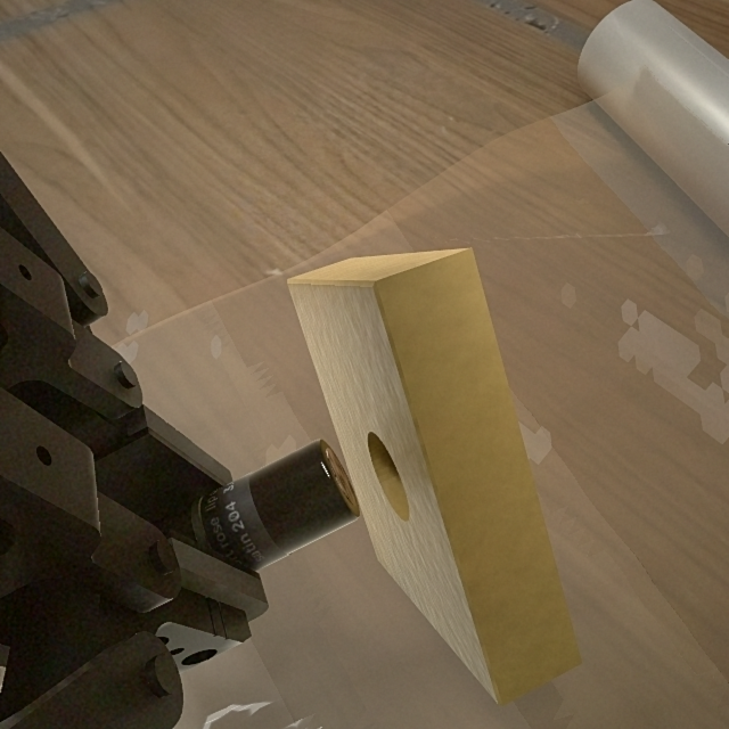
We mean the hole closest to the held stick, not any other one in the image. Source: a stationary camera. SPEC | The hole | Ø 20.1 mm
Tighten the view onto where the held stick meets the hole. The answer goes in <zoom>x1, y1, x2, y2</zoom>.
<zoom>170, 290, 460, 580</zoom>
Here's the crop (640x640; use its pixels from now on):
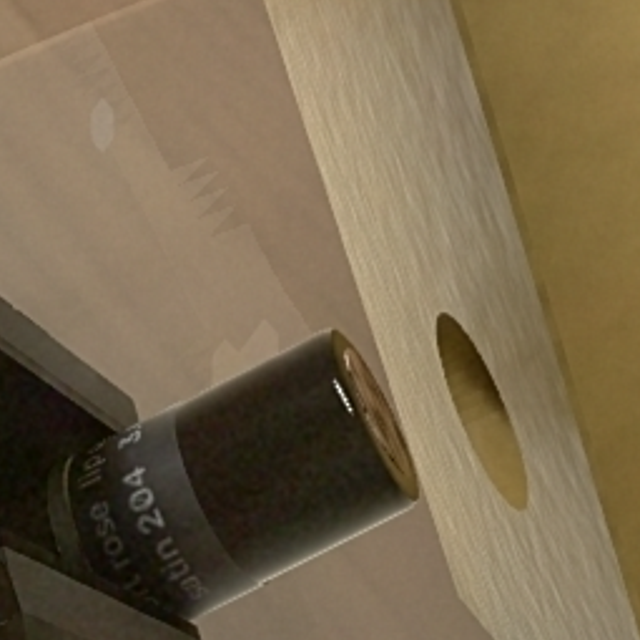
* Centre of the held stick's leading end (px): [379, 411]
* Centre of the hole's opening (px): [480, 411]
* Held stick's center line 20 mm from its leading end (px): [189, 508]
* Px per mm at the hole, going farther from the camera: 2.3
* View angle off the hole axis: 77°
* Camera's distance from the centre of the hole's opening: 14.8 cm
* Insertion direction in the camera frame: [0.91, -0.34, 0.25]
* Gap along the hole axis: 9.6 mm
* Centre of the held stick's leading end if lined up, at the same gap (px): [388, 450]
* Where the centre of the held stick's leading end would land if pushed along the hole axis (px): [474, 372]
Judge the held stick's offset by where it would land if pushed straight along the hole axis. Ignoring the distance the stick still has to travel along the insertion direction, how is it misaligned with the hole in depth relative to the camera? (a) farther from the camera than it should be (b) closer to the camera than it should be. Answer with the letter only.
b
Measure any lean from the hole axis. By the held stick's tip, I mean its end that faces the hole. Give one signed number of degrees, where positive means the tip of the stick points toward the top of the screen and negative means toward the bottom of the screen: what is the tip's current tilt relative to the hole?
4
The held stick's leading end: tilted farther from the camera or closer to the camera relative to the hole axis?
Closer
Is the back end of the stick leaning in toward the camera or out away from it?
away
